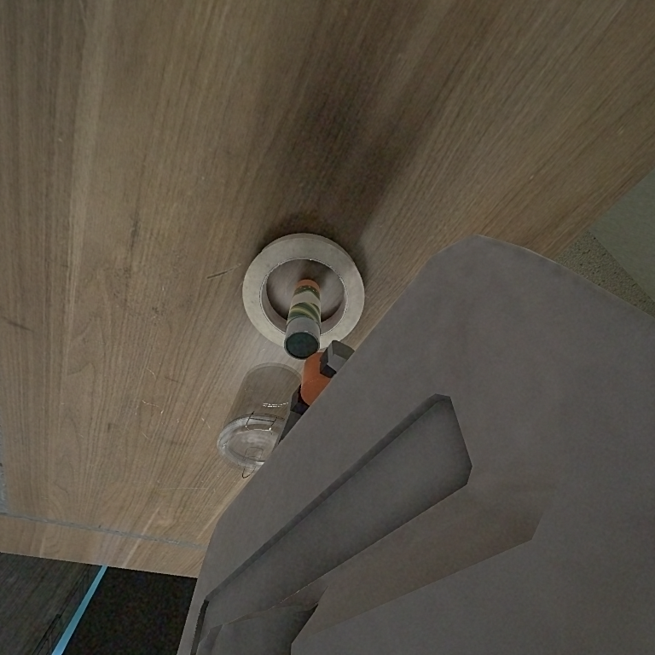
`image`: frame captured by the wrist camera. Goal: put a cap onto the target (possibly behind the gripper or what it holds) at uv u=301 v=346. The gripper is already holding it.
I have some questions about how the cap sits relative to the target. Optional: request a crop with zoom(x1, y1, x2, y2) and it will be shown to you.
zoom(250, 280, 390, 420)
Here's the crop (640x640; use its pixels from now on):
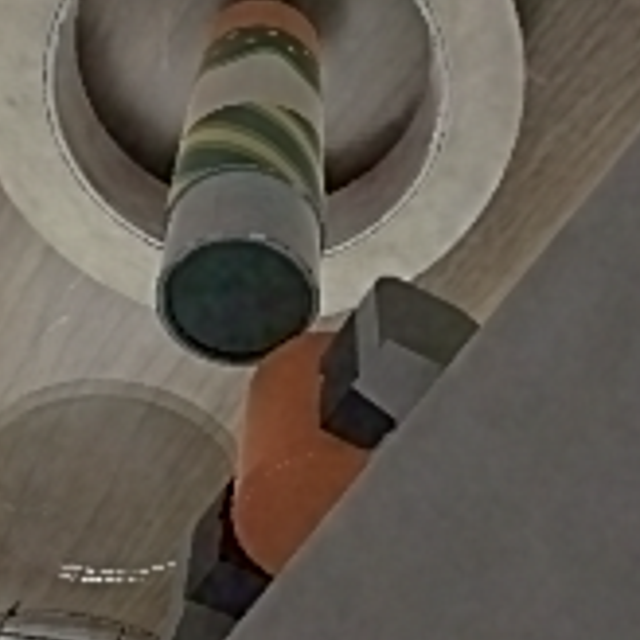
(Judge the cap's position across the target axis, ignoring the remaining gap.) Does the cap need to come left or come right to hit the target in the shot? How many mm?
Left, 15 mm
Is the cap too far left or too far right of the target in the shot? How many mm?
Right, 15 mm
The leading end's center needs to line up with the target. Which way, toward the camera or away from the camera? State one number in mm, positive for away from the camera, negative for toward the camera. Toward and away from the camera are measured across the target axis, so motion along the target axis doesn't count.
-13
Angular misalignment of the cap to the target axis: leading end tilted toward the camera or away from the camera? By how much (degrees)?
2° away
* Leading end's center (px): x=336, y=403
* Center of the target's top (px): x=237, y=303
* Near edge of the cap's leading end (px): x=340, y=329
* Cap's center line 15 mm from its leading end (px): x=334, y=473
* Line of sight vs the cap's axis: 39°
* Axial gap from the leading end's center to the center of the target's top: 7 mm
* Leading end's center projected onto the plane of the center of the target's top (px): x=335, y=372
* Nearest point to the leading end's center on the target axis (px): x=234, y=333
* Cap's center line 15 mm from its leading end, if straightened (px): x=338, y=475
